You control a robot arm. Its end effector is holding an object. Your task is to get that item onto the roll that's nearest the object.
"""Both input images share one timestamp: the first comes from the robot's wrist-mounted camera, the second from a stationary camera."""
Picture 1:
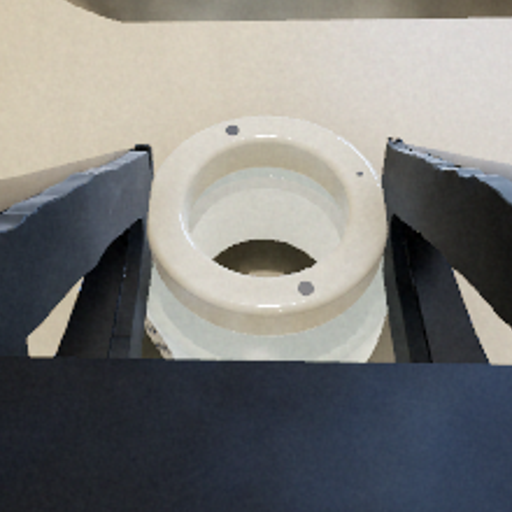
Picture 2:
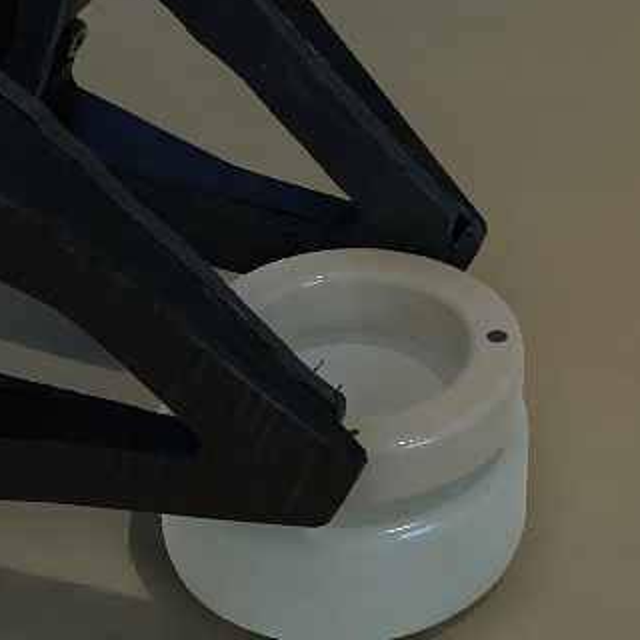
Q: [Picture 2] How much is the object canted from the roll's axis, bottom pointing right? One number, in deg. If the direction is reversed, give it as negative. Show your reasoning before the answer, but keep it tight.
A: Bottom at [355, 396]
10 mm back along its center line: [353, 327]
If it were straight, that would be at [353, 327]
The difference has a component of 0.6 px right
At about 8.9 px/mm, that's 0.6 / 8.9 = 0.1 mm
Its upper end leans asin(0.1 / 10) = 1° that way, so its bottom points left
Final answer: -1
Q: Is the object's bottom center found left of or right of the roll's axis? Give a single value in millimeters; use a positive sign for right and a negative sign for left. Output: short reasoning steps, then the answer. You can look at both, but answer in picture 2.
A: Bottom at [355, 396], roll at [342, 411]
Gap along the axis ≈ 2.8 mm
Pushed straight on, it lands at [356, 414]
Its miss has a component of 14.2 px right
Scale that way ≈ 8.58 px/mm
Offset = 14.2 / 8.58 = 1.7 mm
Final answer: 1.7
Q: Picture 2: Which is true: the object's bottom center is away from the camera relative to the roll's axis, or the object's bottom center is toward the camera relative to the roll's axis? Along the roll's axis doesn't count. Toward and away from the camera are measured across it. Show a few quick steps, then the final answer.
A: Picture 2: bottom at [355, 396], roll at [342, 411]
Picture 1: bottom at [265, 230], roll at [265, 249]
Let g be the gap along the axis, d the offset away from picture 2's camera, and s the offset to the right in picture 2
s ≈ 1.7 mm
In picture 2 it looks 1.7 mm out along the axis: 0.77 g + 0.64 d = 1.7
In picture 1 it looks 0.0 mm across the axis (right is positive): -0.91 d - 0.4 s = 0.0
Solving: g = 2.8 mm, d = -0.7 mm
Final answer: Toward
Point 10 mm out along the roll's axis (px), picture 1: [266, 215]
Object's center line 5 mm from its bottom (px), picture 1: [265, 213]
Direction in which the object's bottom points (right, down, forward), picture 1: [0.05, 0.63, 0.78]
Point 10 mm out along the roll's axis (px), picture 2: [339, 344]
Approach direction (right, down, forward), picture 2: [-0.04, 0.81, 0.58]
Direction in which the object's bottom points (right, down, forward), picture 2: [-0.05, 0.82, 0.57]
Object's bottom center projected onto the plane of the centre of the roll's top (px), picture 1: [265, 240]
